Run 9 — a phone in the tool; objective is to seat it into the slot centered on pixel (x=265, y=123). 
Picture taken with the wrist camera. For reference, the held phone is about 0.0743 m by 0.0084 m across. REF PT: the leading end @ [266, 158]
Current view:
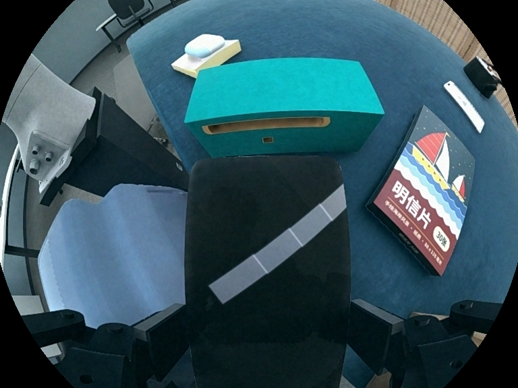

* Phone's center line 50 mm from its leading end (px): [268, 265]
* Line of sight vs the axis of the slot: 53.1 degrees
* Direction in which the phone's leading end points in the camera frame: [-0.01, -0.96, 0.28]
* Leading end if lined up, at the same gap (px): [266, 170]
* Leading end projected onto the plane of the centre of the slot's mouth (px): [264, 108]

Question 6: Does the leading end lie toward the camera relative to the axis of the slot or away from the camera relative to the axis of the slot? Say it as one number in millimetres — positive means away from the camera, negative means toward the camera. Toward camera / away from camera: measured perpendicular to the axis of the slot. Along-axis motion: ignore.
-15

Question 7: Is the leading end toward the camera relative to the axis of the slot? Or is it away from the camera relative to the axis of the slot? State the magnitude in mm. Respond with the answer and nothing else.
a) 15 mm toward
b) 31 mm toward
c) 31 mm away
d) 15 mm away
a

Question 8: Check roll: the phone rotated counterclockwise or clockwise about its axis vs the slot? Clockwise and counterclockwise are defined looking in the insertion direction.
Clockwise

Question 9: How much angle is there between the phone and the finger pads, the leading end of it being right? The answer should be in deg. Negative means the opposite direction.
0.1

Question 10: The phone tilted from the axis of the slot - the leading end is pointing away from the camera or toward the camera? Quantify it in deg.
Away, 1.2 degrees

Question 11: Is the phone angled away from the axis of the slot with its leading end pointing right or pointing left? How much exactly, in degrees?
Left, 0.4 degrees
